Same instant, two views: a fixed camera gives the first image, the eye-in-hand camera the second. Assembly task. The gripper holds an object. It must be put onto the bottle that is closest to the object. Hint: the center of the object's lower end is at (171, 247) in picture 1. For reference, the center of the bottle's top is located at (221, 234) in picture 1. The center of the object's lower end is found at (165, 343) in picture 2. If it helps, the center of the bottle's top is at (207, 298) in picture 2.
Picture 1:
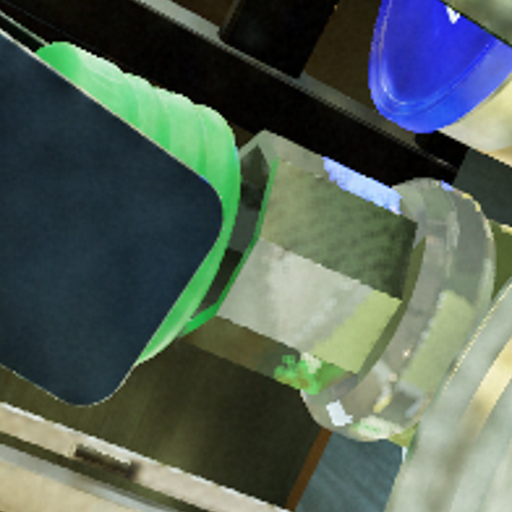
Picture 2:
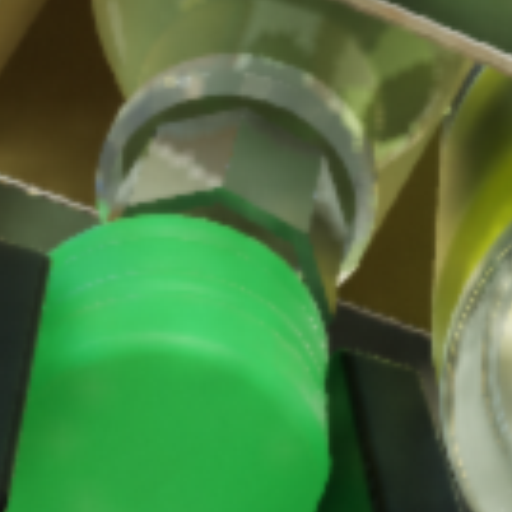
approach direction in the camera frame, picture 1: [0.88, 0.36, 0.30]
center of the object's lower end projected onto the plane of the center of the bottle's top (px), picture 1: (201, 260)
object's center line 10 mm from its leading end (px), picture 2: (158, 420)
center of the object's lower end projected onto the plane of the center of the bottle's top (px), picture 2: (172, 321)

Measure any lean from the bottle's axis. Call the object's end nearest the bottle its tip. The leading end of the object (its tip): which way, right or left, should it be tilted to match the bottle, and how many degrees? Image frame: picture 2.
Right, 7°

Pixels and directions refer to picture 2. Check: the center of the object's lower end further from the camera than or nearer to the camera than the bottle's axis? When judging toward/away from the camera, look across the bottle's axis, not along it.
further

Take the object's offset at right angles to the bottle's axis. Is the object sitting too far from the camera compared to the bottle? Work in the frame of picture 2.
Yes

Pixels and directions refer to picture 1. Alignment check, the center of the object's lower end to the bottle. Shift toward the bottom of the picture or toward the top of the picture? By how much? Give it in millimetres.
3 mm up
